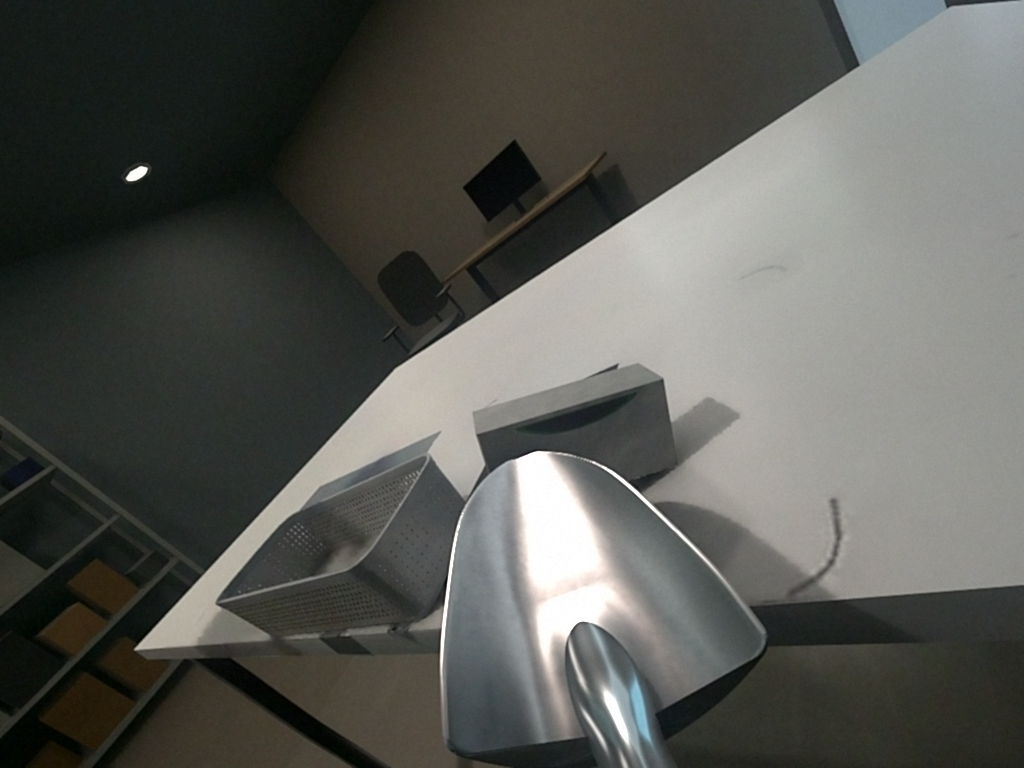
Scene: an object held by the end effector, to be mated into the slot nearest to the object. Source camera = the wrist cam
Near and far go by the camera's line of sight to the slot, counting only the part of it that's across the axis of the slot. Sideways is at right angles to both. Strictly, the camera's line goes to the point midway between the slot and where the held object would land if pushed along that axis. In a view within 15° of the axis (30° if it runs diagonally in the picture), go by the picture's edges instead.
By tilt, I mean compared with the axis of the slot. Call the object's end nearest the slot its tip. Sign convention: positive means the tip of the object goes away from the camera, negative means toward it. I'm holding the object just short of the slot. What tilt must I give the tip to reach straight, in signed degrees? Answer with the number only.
2

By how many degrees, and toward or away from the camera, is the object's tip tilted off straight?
2 degrees, toward the camera.

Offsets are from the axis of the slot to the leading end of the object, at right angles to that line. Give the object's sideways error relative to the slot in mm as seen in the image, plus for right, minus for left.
-34 mm

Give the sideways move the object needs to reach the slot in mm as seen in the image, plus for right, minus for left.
+34 mm
